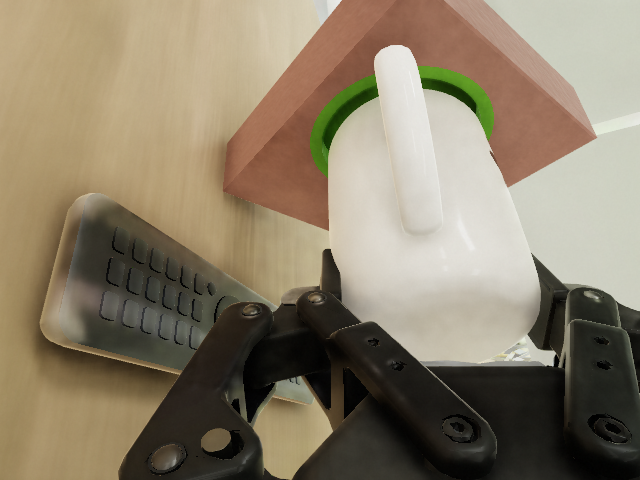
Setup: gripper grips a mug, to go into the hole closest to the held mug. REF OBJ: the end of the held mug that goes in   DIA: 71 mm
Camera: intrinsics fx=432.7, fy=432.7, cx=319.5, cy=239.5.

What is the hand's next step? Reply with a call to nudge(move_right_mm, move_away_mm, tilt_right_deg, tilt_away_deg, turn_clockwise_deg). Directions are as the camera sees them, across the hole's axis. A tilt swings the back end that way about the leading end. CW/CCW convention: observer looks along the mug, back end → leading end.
nudge(-0.9, -3.1, -1, 11, 0)
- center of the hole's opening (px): (399, 142)
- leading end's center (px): (404, 157)
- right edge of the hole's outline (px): (481, 125)
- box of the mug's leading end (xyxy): [329, 87, 482, 210]
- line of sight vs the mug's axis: 39 degrees
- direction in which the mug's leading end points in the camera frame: [0.00, -0.75, 0.66]
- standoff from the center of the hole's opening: 6.7 mm
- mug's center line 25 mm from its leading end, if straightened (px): (411, 201)
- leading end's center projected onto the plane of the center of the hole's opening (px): (402, 146)
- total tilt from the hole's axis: 11 degrees
